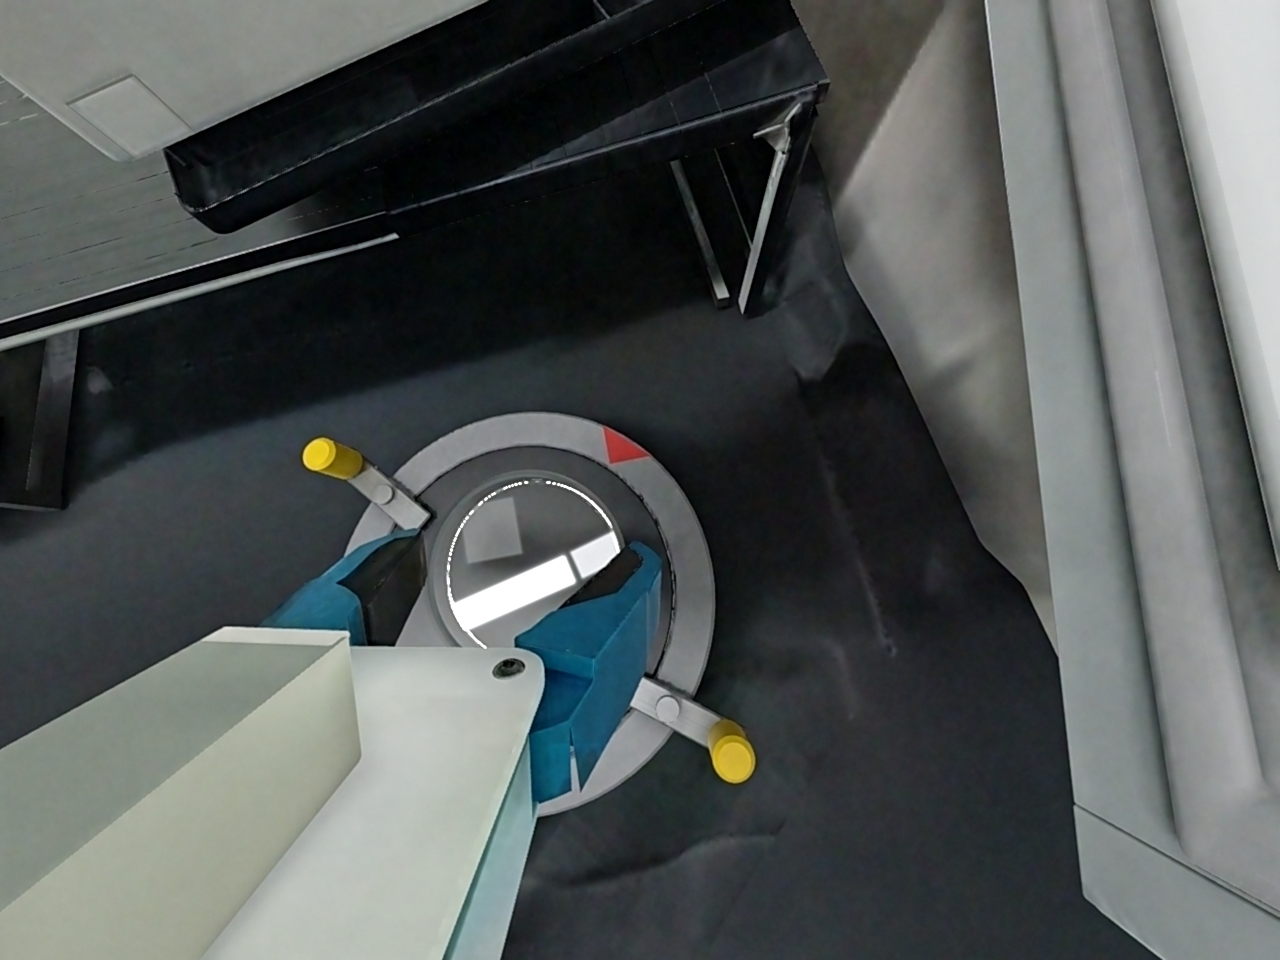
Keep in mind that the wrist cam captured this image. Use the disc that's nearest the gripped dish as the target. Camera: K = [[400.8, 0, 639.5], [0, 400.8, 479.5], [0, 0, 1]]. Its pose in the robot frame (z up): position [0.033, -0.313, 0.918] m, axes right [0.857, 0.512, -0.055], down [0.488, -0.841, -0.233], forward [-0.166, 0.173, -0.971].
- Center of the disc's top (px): [519, 592]
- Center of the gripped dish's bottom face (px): [532, 569]
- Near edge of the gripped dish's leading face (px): [623, 565]
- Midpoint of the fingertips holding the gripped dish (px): [533, 555]
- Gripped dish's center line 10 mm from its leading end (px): [525, 570]
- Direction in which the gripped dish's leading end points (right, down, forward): [0.08, 0.14, 0.99]
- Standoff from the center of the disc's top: 28 mm
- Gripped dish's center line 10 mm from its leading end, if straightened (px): [526, 568]
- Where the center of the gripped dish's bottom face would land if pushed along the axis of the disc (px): [548, 569]
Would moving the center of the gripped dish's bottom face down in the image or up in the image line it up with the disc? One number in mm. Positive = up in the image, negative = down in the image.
-11
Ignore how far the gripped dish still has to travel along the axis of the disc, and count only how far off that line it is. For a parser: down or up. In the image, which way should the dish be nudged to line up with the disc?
down
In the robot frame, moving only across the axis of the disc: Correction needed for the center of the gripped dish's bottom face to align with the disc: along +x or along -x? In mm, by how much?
7 mm -x
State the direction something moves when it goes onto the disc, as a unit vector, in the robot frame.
[0.00, 0.00, -1.00]
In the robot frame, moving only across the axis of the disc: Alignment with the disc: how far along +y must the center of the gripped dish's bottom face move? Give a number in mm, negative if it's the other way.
-18
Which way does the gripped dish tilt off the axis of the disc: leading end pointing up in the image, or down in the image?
Up
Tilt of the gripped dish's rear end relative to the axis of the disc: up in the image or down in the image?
Down
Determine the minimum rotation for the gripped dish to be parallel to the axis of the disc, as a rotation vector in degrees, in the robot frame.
[-5, -1, 0]
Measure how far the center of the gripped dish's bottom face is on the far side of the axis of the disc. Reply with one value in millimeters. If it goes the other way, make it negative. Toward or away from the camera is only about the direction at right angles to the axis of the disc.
-16
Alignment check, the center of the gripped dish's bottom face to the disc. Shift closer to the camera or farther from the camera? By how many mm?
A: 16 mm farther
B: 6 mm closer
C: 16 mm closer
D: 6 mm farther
A
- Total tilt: 5°
